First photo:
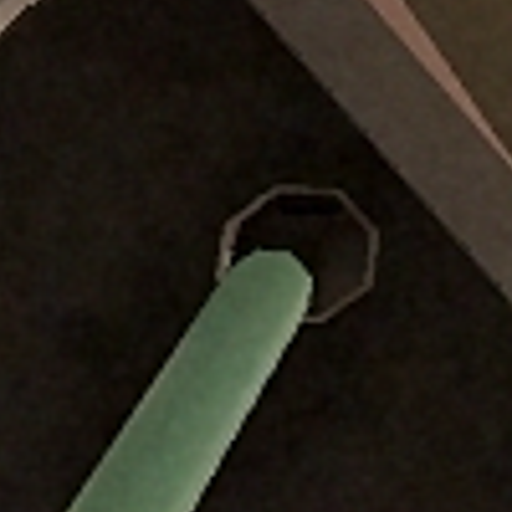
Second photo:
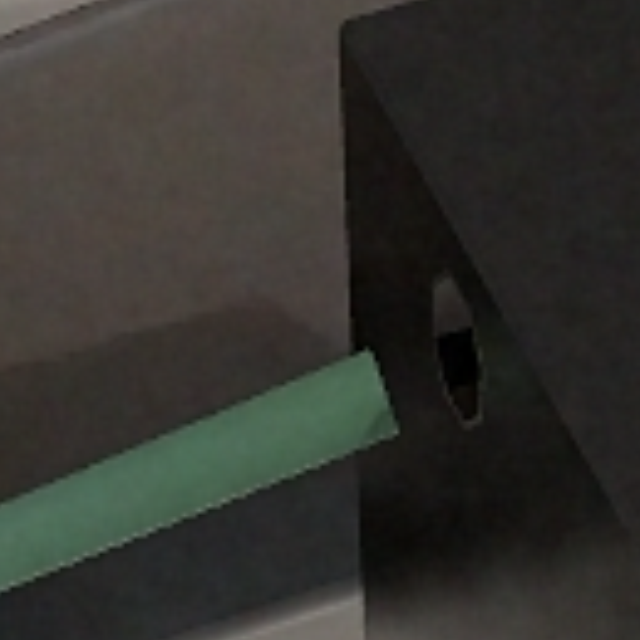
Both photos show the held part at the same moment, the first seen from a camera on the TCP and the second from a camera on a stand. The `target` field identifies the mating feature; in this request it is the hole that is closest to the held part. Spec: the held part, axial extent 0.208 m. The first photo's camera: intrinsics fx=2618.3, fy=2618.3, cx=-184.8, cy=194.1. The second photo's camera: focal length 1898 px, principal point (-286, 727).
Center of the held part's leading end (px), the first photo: (267, 288)
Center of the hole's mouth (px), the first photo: (297, 256)
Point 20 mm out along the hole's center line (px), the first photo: (275, 367)
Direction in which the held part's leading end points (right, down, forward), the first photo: [0.39, -0.36, 0.85]
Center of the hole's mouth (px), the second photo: (456, 353)
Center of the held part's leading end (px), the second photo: (387, 391)
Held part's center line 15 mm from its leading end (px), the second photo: (123, 497)
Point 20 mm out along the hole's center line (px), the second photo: (82, 451)
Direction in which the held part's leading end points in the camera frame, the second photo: [0.88, -0.35, -0.33]
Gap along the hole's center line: 3.6 mm
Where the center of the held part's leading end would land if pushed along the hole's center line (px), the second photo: (455, 373)
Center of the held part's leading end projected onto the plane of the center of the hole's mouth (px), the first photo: (271, 270)
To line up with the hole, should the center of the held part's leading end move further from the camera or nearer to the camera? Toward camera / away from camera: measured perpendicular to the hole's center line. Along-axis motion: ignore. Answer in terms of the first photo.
Nearer
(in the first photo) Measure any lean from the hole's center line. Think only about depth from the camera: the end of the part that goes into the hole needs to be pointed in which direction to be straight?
Away from the camera
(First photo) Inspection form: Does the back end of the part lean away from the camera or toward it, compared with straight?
The back end leans 9° away from the camera.
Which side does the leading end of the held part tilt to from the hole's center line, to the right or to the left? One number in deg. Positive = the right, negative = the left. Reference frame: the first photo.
8
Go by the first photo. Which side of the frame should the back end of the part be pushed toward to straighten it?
Right
